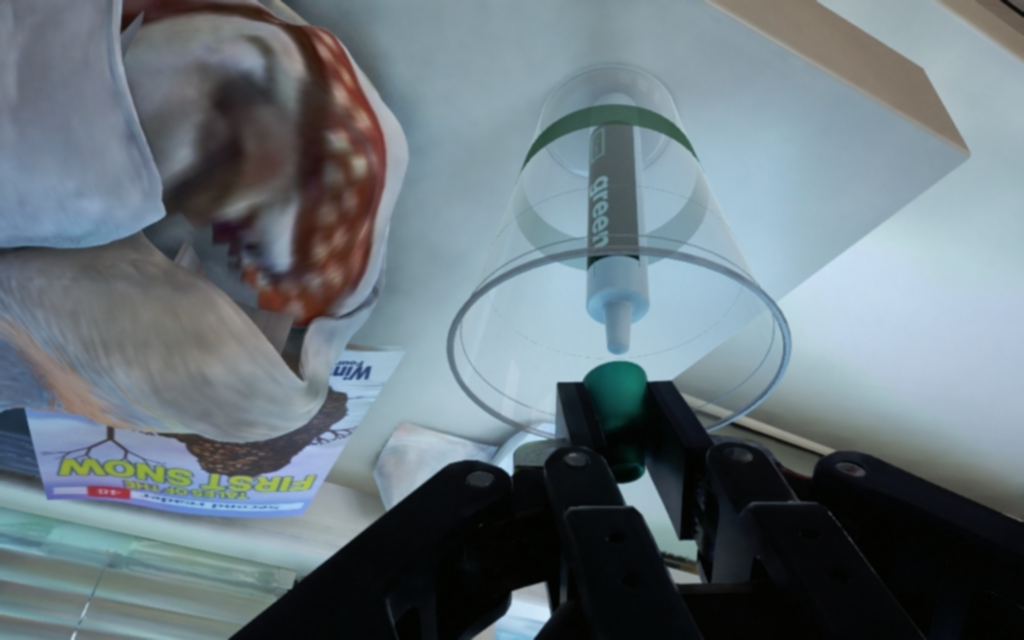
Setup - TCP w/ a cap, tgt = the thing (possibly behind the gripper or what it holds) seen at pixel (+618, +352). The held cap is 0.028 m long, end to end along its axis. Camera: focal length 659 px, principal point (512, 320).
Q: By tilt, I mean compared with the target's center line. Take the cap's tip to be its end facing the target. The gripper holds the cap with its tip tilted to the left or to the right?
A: The tip is tilted to the left.
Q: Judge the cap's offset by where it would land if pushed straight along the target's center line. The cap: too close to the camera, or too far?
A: Too far
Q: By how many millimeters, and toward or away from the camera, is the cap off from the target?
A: 0.9 mm away from the camera.
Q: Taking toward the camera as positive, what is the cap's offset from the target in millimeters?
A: -0.9 mm
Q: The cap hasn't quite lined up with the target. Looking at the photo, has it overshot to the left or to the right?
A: It has overshot to the left.
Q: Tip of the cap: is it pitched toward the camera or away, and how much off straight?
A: Away, 4°
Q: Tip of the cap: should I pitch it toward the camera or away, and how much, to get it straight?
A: Toward, 4°
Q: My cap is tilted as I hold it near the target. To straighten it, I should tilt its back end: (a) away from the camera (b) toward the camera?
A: a
